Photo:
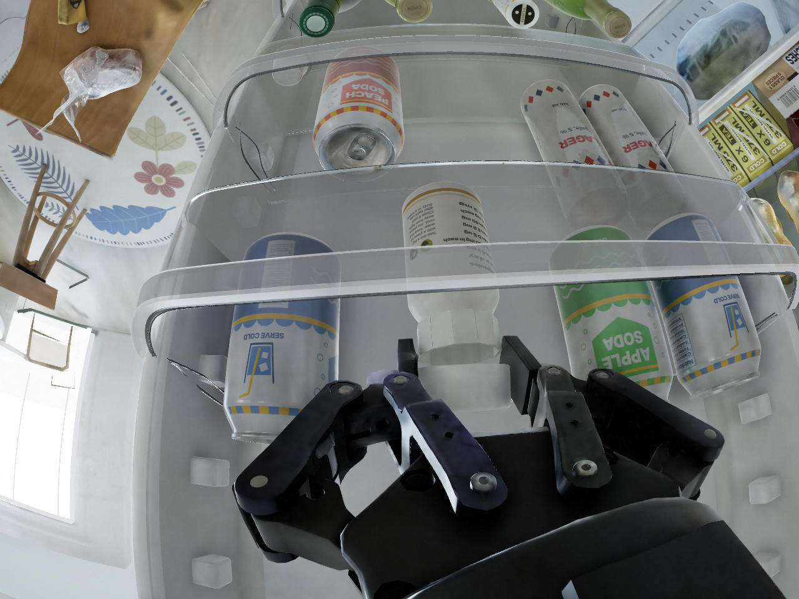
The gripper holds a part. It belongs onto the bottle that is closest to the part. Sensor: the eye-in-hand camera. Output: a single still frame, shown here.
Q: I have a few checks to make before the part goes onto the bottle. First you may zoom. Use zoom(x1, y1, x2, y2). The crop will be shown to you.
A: zoom(390, 310, 560, 480)
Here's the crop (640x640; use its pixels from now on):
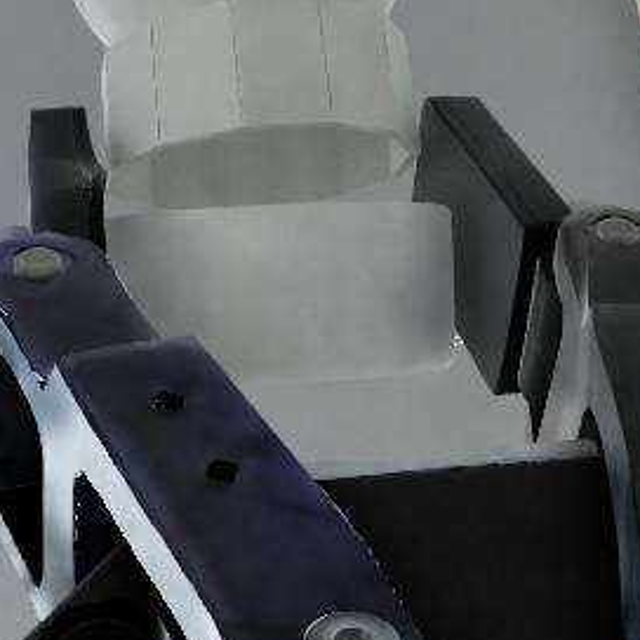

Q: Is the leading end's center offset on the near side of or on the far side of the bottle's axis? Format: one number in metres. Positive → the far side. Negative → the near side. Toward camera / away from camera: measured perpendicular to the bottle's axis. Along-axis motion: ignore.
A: -0.001

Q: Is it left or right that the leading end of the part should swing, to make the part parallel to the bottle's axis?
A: left

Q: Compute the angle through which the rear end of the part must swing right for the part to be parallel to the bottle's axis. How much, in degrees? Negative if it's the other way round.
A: 3

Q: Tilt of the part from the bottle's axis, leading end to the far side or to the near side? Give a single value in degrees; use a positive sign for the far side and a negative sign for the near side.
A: -9

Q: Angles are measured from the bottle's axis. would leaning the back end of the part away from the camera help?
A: no

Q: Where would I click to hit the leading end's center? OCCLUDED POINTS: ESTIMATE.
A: (264, 220)

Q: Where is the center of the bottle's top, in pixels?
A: (263, 175)

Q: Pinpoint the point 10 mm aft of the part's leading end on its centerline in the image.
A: (267, 304)

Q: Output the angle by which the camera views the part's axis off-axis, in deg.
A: 86

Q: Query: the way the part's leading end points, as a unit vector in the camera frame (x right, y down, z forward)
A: [-0.01, -0.96, 0.27]

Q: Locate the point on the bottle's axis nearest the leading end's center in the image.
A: (267, 221)

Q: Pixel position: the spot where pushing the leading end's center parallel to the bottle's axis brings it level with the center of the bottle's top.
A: (260, 174)

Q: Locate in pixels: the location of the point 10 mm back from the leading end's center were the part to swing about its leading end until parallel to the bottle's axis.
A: (271, 302)

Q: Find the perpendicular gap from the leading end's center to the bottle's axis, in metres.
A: 0.001
